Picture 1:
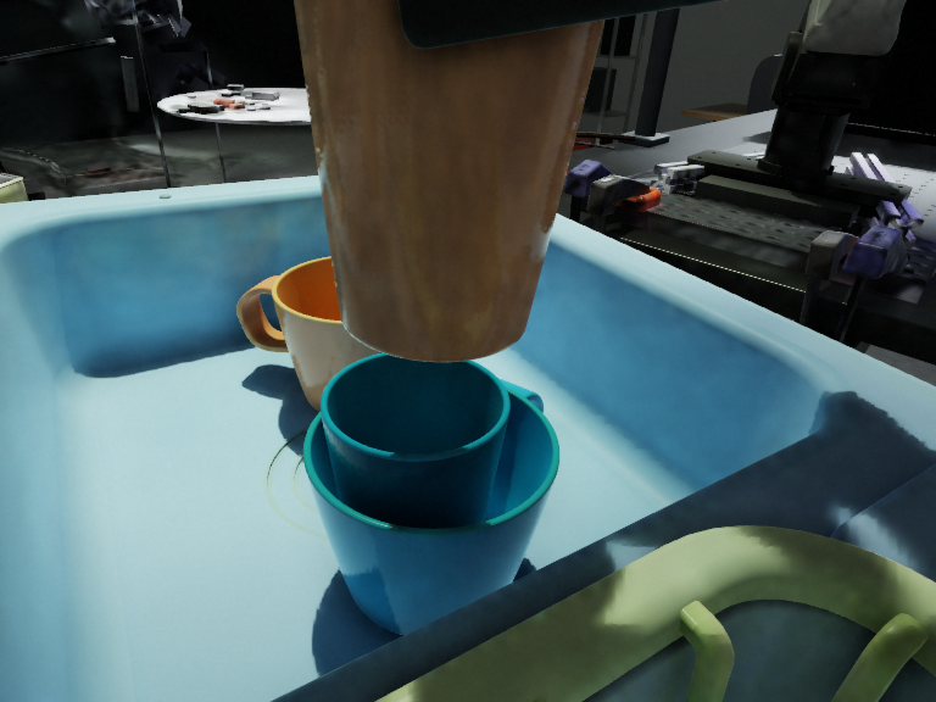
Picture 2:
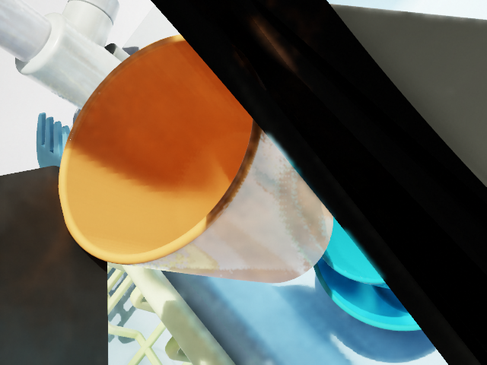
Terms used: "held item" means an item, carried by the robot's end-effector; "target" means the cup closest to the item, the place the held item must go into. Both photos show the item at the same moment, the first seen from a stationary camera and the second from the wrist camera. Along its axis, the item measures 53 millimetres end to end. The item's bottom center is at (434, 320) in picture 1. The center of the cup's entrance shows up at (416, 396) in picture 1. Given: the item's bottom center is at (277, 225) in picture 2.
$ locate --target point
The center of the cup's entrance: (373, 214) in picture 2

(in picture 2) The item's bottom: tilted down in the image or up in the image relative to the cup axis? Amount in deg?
1 deg up
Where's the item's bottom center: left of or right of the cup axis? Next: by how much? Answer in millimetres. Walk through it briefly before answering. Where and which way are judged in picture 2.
Bottom at (277, 225), cup at (373, 214)
Gap along the axis ≈ 28.9 mm
Pushed straight in, it lands at (318, 250)
Its miss has a component of 58.2 px left
Scale that way ≈ 3.2 px/mm
Offset = 58.2 / 3.2 = 18.2 mm
=> 18.2 mm left
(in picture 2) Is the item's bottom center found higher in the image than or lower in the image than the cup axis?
lower
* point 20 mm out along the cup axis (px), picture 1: (417, 313)
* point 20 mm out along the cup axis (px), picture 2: (353, 192)
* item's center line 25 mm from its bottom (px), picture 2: (230, 193)
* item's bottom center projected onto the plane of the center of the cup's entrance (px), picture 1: (430, 456)
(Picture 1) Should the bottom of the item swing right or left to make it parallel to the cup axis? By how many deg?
1 deg right
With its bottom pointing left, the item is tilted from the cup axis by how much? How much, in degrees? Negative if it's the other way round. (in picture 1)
+1
